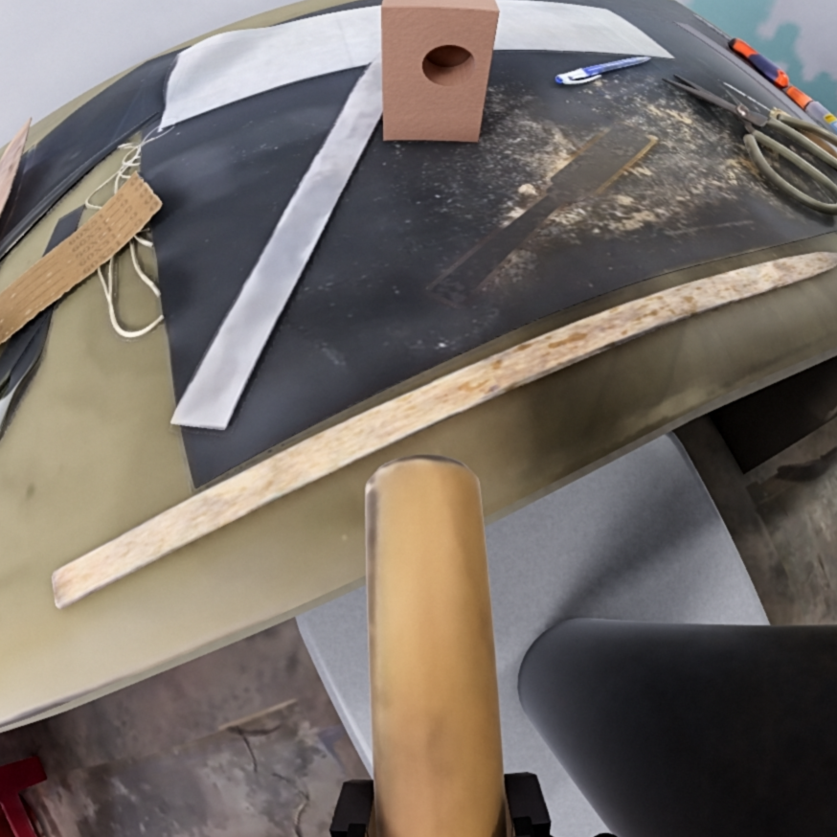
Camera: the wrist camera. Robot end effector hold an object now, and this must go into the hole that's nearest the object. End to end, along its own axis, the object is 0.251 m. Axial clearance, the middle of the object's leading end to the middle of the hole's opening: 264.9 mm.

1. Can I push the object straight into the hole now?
No. Swing the object's back end 11° away from the viewer, pivoting on its leading end. Shift the object 16.2 mm to the right and 11.0 mm away from the viewer. Then push it straight in.
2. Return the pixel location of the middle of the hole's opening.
[449, 65]
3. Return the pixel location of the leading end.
[422, 475]
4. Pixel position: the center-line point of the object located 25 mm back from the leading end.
[425, 559]
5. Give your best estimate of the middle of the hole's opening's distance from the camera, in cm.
33.3 cm
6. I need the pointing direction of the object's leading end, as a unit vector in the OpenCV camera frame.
[-0.06, -0.90, 0.43]
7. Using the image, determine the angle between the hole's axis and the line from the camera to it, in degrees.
25
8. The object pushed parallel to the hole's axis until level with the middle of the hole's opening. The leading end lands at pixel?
[421, 52]
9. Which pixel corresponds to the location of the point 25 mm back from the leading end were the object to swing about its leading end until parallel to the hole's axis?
[425, 563]
